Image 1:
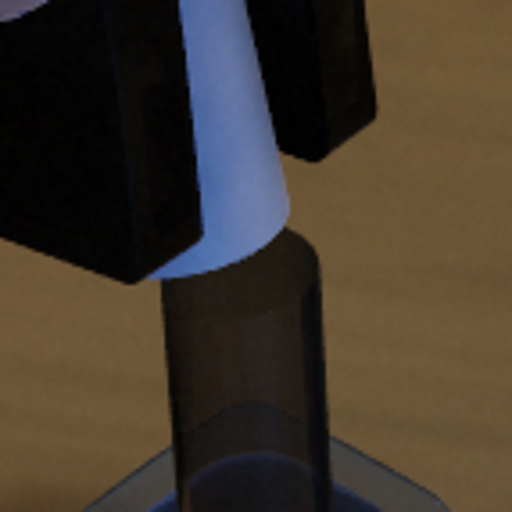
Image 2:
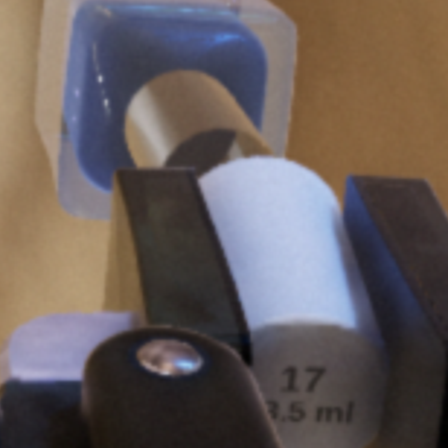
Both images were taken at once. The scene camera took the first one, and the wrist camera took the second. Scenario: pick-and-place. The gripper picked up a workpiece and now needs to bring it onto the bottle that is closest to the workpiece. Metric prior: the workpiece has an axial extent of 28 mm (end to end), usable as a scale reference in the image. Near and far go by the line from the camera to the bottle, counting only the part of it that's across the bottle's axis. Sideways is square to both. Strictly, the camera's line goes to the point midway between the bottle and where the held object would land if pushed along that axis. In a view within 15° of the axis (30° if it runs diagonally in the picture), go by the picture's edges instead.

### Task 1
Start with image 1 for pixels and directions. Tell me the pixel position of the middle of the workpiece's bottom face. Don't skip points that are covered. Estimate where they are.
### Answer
(187, 227)

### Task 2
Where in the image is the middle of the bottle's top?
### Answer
(239, 267)

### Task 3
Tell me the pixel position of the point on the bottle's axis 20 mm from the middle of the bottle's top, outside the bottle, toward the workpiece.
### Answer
(226, 68)

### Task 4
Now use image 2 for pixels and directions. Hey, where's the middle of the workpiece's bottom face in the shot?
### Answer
(255, 232)

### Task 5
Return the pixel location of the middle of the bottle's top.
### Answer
(220, 190)

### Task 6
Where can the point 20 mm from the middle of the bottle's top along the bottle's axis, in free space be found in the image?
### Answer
(259, 256)

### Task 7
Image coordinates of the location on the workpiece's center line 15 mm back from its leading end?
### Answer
(278, 316)

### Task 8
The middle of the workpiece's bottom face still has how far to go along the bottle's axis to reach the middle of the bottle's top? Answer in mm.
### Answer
4.6 mm

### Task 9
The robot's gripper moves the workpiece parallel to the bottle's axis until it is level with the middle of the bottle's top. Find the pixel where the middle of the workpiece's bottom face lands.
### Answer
(246, 217)

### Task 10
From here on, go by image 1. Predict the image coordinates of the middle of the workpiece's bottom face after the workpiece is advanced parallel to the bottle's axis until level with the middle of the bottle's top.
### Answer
(190, 272)

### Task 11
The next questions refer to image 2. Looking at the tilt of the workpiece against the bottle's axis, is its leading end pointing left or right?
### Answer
right

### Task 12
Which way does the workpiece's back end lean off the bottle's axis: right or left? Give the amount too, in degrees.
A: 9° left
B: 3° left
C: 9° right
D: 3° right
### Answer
A

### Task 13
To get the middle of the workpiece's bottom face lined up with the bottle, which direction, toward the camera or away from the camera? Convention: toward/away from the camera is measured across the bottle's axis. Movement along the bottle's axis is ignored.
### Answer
toward

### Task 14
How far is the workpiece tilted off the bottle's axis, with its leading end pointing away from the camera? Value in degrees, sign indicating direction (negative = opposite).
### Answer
-9

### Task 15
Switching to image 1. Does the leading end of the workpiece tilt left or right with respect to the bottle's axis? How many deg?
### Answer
8° right

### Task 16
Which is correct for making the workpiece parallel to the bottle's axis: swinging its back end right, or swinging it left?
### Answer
right

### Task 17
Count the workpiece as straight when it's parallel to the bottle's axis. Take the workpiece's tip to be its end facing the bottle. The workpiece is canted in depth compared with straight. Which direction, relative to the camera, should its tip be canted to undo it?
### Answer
Away from the camera

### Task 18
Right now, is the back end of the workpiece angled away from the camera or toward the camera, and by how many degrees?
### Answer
Away from the camera, 10 degrees
